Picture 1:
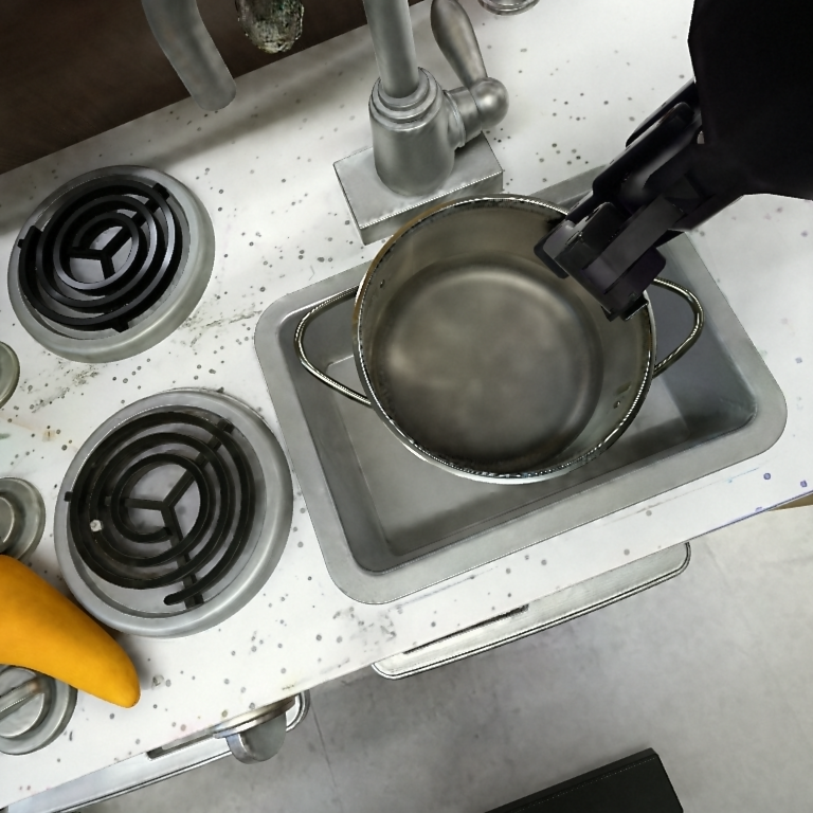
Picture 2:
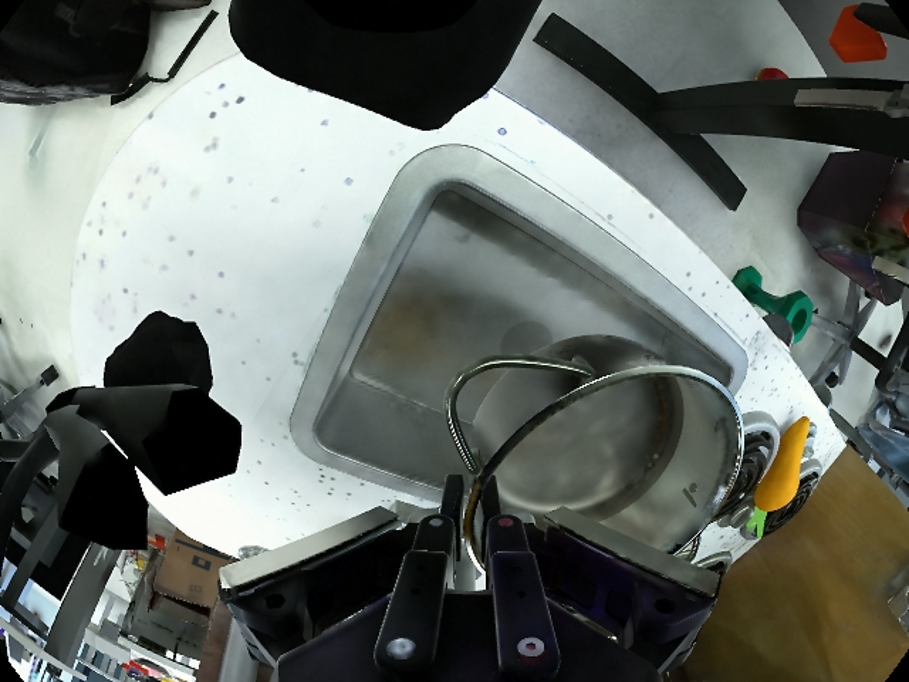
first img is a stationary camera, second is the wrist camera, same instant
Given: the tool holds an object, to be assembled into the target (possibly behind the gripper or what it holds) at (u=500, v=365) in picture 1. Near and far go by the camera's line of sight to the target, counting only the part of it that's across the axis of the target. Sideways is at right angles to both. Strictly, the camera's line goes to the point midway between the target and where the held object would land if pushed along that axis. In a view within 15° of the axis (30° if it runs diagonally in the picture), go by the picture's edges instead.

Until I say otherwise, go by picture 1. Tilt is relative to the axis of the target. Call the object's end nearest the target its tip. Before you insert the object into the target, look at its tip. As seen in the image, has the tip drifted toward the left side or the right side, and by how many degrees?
The left side, 8 degrees

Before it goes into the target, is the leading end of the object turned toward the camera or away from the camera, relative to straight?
away

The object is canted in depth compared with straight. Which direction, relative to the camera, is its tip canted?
Away from the camera

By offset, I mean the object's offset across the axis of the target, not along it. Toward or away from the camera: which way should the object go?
Away from the camera

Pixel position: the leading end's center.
(482, 367)

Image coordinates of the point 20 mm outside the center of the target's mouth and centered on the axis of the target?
(502, 353)

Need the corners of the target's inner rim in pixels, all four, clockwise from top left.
(270, 321), (624, 176), (768, 417), (360, 581)

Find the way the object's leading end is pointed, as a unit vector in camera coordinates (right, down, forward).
[-0.01, 0.19, 0.98]

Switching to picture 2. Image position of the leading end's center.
(576, 434)

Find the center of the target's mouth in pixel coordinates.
(551, 413)

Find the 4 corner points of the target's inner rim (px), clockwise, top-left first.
(438, 168), (738, 374), (597, 527), (306, 443)

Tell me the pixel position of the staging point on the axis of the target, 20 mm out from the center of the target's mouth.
(562, 437)

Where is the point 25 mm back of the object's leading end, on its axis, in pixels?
(592, 461)

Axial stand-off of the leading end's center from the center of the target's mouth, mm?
13.7 mm

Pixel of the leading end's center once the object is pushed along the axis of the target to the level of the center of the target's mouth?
(568, 418)

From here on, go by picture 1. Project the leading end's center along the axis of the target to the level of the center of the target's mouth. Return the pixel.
(482, 375)
